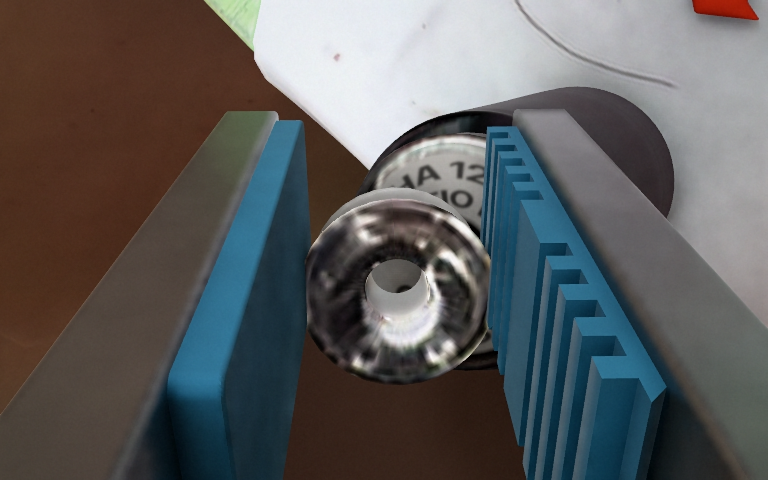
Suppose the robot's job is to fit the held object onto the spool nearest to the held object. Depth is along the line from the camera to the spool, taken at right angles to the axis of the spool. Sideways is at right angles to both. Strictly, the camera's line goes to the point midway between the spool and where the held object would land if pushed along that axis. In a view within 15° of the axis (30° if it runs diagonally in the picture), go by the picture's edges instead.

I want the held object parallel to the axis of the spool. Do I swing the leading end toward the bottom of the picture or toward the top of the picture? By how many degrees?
down, 17 degrees
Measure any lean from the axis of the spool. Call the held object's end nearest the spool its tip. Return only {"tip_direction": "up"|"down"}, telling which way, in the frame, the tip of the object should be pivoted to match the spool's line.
{"tip_direction": "down"}
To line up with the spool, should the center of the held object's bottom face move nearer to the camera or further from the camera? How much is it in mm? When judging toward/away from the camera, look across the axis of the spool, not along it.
nearer, 4.4 mm
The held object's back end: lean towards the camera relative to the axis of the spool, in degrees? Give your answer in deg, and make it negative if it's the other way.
16
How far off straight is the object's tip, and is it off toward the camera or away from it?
16°, away from the camera
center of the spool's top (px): [452, 255]
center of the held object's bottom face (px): [396, 269]
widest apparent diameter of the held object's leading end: 169 px
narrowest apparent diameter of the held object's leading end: 160 px
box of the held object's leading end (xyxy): [311, 186, 480, 346]
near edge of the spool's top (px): [557, 193]
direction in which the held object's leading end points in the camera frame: [0.00, -0.27, 0.96]
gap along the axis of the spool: 7.8 mm
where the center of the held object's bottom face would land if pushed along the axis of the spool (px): [417, 257]
